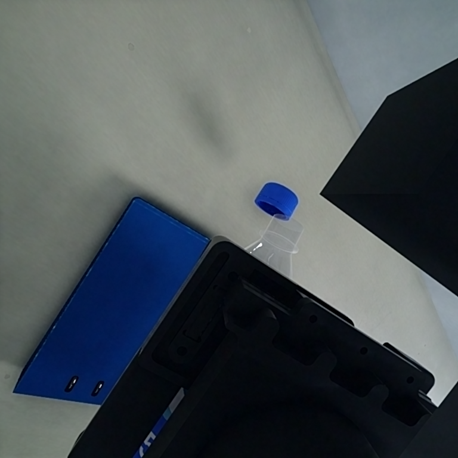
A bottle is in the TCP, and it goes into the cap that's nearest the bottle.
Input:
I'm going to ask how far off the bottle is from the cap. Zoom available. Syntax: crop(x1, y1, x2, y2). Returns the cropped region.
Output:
crop(230, 170, 350, 290)
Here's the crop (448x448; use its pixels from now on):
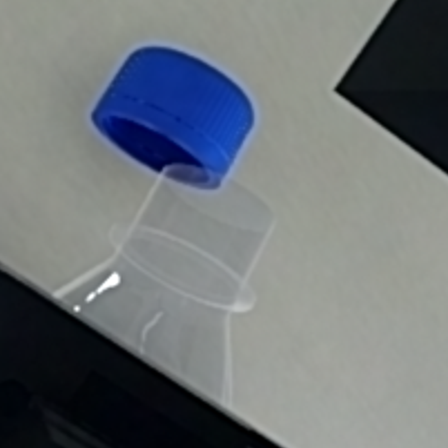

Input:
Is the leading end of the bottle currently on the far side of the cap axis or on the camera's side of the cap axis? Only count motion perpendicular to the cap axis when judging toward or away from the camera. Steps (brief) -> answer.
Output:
Leading end at [217, 198], cap at [154, 150]
Gap along the axis ≈ 3.4 mm
Pushed straight in, it lands at [225, 184]
Its miss has a component of 5.0 px towards the camera
Scale that way ≈ 1.29 px/mm
Offset = 5.0 / 1.29 = 3.9 mm
Answer: Camera's side

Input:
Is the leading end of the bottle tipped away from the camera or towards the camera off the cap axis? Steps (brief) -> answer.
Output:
If it were straight, the bottle would be seen about 75° from end-on
It's seen about 70° from end-on
Its back end leans 75 - 70 = 5° towards the camera, so its leading end points away from the camera
Answer: Away

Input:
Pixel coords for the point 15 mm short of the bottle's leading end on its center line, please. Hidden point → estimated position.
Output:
[184, 259]

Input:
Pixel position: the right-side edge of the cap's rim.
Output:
[209, 180]

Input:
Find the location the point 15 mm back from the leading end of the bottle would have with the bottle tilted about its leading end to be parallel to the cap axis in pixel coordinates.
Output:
[181, 260]
